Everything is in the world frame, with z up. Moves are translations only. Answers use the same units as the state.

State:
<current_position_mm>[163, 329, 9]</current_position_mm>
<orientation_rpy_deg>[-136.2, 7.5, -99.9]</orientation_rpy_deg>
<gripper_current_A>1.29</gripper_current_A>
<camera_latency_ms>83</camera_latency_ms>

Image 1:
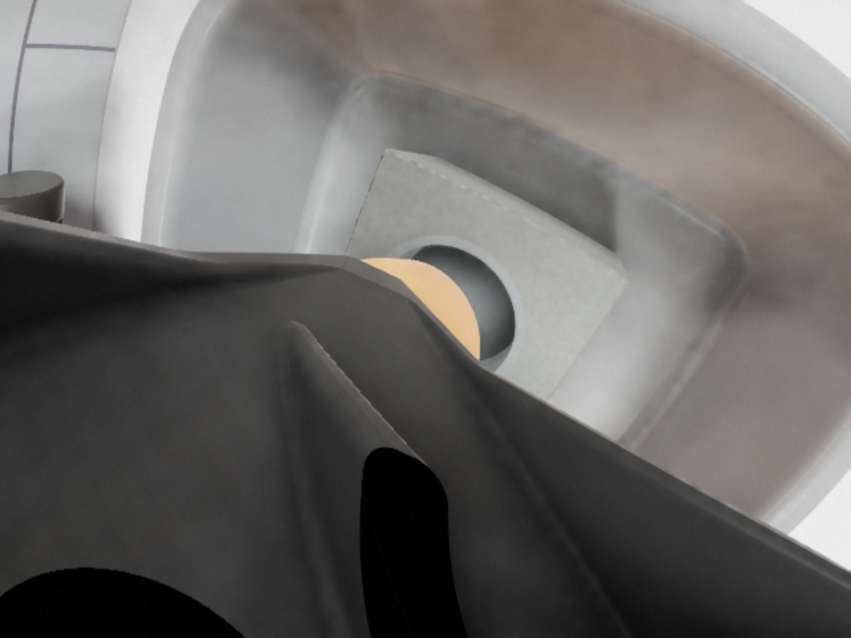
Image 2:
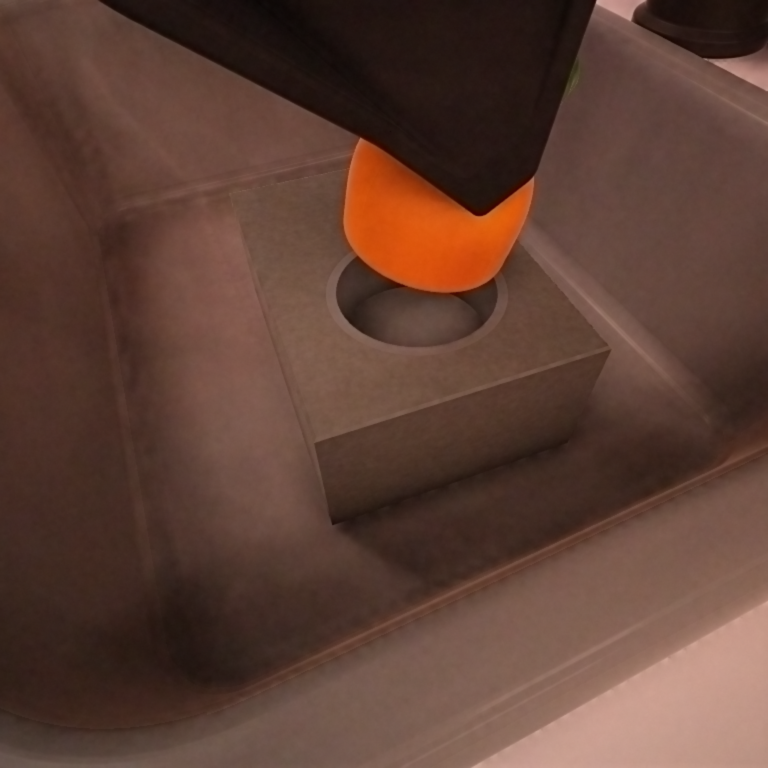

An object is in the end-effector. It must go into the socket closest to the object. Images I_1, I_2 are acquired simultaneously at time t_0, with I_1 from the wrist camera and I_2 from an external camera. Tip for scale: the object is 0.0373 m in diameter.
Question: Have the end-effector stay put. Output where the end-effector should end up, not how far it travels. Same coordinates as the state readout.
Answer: [163, 329, 9]
